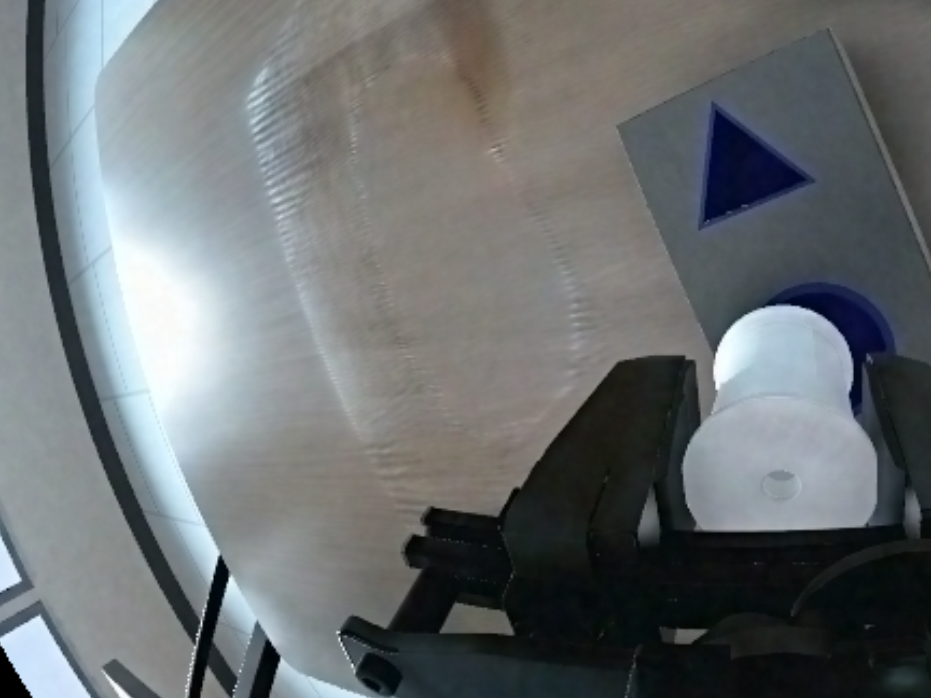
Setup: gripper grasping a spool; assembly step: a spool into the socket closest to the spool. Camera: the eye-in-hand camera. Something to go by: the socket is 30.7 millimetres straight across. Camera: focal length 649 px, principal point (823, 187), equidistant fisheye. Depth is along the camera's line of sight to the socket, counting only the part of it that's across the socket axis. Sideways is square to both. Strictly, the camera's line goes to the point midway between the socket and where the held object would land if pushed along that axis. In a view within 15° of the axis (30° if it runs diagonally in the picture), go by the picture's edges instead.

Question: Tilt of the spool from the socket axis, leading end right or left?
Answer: left
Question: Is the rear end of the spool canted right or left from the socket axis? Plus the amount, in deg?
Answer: 9° right
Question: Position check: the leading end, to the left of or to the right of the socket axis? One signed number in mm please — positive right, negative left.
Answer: -6.3
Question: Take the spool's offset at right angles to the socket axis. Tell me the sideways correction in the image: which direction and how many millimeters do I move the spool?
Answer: Right, 6.3 mm
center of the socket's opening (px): (820, 355)
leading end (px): (783, 370)
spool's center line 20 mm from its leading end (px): (782, 407)
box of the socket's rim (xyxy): [756, 292, 885, 413]
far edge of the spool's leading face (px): (759, 426)
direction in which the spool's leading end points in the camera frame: [-0.05, -0.09, 0.99]
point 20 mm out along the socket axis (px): (808, 387)
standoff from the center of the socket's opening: 11.9 mm
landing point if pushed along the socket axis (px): (792, 352)
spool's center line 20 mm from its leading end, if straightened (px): (765, 407)
